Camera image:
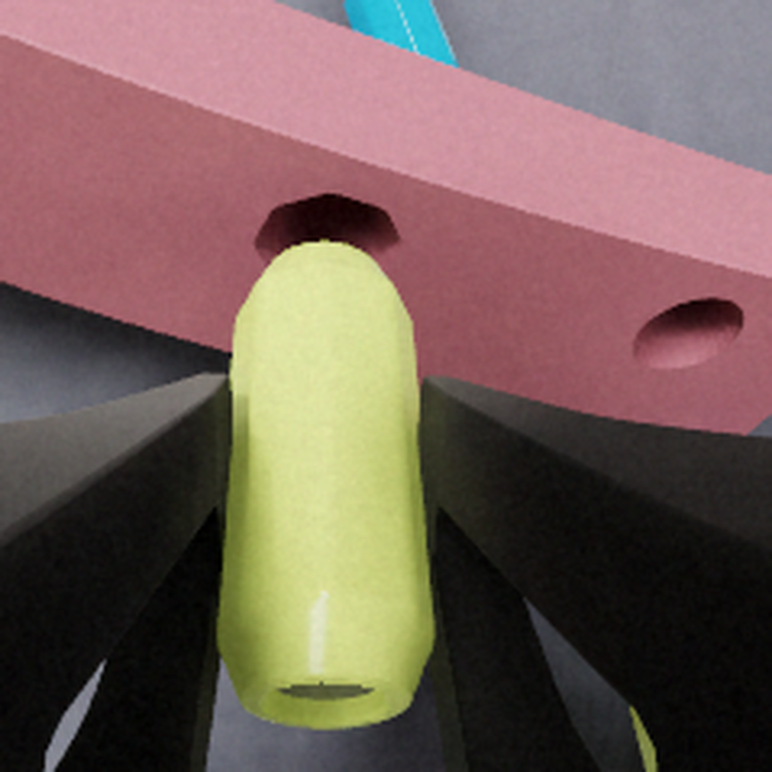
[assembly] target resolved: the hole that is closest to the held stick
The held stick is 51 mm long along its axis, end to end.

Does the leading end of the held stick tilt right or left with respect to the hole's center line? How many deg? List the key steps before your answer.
Leading end at (323, 283)
50 mm back along its center line: (325, 690)
If it were straight, that would be at (324, 708)
The difference has a component of 0.8 px right
At about 12.21 px/mm, that's 0.8 / 12.21 = 0.1 mm
Its tail end leans asin(0.1 / 50) = 0° that way
So: 0°

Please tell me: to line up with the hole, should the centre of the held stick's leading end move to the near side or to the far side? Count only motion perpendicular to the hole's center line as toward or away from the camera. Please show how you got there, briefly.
Leading end at (323, 283), hole at (328, 245)
Gap along the axis ≈ 15.8 mm
Pushed straight in, it lands at (323, 187)
Its miss has a component of 57.2 px to the near side
Scale that way ≈ 5.2 px/mm
Offset = 57.2 / 5.2 = 11.0 mm
So: far side

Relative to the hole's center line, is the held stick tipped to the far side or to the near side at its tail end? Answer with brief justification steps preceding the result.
If it were straight, the held stick would be seen about 50° from end-on
It's seen about 45° from end-on
Its tail end leans 50 - 45 = 5° to the near side, so its leading end points to the far side
So: near side
